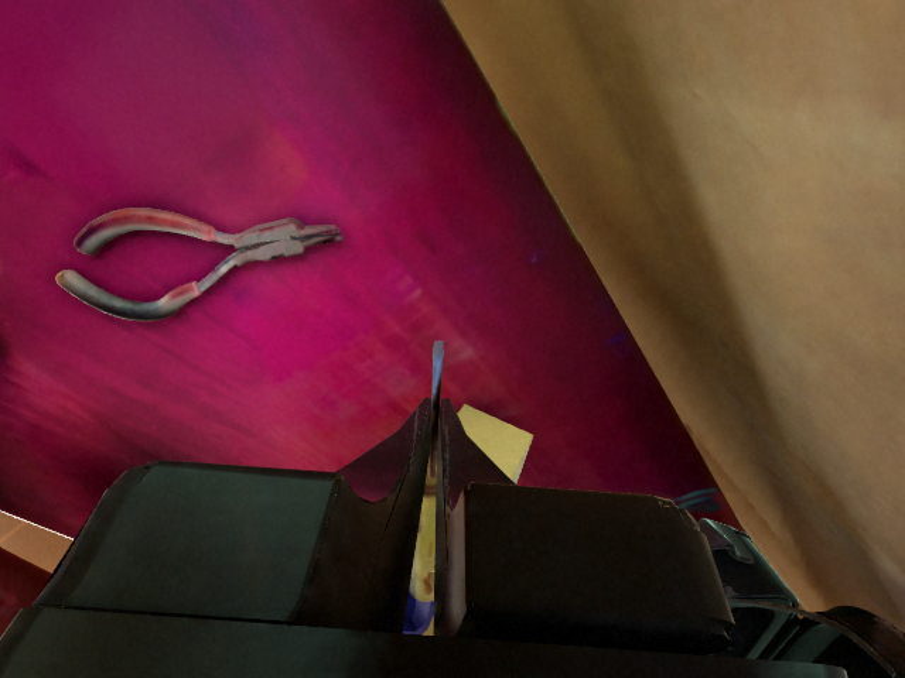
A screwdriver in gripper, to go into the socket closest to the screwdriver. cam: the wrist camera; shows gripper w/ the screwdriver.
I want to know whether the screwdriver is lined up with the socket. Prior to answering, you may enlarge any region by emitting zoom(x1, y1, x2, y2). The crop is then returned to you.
zoom(280, 460, 480, 660)
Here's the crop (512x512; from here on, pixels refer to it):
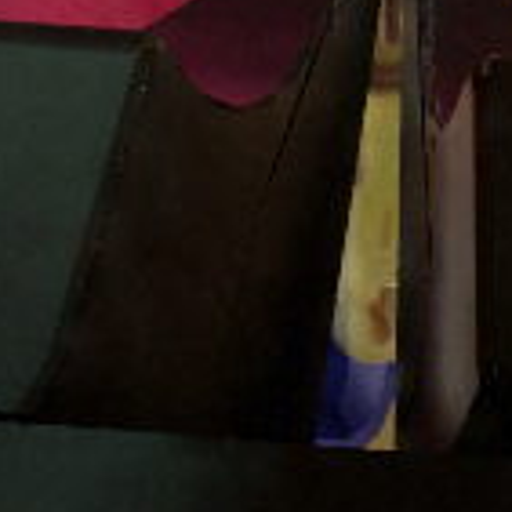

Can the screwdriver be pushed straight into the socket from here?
Not yet. Swing the screwdriver's rear end 6° to the right and 3° toward the viewer, pivoting on its leading end. Move the screwdriver 8.5 mm to the left and 8.4 mm toward the viewer. Then slide it straight in.
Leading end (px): (376, 317)
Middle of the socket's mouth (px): (316, 362)
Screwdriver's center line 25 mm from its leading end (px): (380, 224)
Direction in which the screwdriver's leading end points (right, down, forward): [-0.06, 0.88, 0.48]
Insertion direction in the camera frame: [-0.15, 0.83, 0.53]
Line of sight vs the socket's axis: 26°
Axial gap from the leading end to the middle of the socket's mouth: 1.7 mm
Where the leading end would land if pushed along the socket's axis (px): (374, 323)
